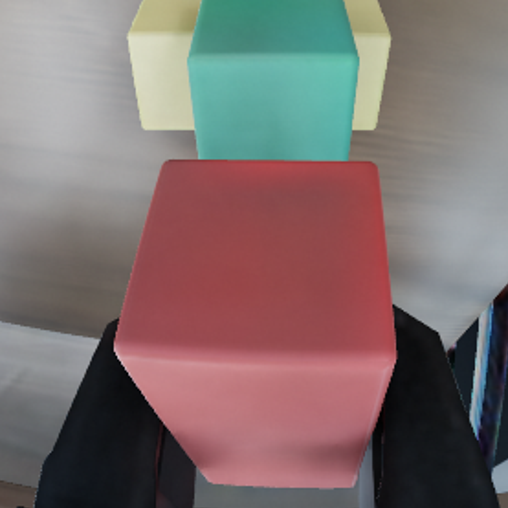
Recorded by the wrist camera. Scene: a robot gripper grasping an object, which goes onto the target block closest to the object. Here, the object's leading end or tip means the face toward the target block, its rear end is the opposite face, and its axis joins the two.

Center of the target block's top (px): (274, 185)
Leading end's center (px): (278, 284)
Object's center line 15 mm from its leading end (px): (274, 361)
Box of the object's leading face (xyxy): [161, 154, 379, 359]
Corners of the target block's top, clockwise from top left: (184, 58), (362, 57), (335, 271), (213, 273)
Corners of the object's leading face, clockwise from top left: (161, 154), (379, 156), (352, 359), (220, 357)
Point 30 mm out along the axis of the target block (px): (277, 311)
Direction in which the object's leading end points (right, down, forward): [0.01, -0.68, 0.73]
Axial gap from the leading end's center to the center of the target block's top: 24.4 mm
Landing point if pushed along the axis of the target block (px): (275, 185)
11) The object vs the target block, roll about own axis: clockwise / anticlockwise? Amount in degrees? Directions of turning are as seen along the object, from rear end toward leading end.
3 deg anticlockwise
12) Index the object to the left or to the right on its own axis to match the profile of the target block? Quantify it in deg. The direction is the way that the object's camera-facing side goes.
3 deg right
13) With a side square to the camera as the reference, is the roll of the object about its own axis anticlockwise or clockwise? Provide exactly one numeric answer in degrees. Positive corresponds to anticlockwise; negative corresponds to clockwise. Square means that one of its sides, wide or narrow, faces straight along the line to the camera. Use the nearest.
5
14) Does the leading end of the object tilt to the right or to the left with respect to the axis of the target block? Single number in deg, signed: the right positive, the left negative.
4
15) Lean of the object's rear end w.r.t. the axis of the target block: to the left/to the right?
Left
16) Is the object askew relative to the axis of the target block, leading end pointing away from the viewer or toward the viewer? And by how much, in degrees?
1 deg toward
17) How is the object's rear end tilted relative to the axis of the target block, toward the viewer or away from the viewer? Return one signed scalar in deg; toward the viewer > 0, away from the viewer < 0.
-1
